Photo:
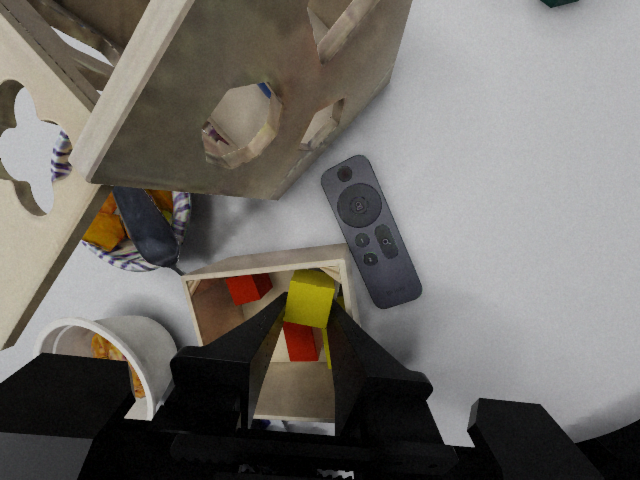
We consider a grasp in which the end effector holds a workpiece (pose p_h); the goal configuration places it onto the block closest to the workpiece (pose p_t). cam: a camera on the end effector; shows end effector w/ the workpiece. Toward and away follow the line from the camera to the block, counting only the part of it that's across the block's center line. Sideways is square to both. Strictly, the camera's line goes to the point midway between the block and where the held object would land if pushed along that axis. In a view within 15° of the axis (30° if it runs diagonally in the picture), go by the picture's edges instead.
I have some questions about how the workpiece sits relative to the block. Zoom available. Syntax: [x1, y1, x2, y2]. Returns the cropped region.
[270, 250, 370, 350]
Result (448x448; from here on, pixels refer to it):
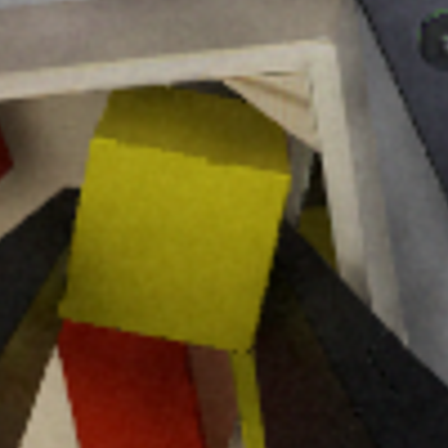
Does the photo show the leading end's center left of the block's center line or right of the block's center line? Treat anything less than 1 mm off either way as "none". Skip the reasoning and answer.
Left
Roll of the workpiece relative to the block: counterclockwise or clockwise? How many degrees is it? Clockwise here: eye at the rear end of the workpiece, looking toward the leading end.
Clockwise, 1.6 degrees
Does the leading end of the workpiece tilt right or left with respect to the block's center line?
Left
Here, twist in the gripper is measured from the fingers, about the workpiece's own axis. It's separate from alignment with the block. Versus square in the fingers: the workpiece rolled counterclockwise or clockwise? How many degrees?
Clockwise, 1.9 degrees
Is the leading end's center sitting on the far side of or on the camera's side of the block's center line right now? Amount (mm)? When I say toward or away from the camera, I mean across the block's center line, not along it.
Camera's side, 0.3 mm
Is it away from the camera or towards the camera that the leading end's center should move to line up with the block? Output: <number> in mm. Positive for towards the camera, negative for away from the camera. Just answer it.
-0.3
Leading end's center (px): (184, 168)
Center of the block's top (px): (232, 159)
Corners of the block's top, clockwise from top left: (169, 69), (324, 105), (294, 248), (145, 210)
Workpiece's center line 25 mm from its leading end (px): (173, 242)
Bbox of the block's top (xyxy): [145, 69, 324, 248]
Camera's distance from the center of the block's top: 16.7 cm
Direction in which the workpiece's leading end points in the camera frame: [0.02, -0.19, 0.98]
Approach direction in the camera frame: [0.18, -0.16, 0.97]
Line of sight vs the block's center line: 24.8 degrees
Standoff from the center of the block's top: 13.0 mm
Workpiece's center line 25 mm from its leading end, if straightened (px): (146, 237)
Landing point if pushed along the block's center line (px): (199, 141)
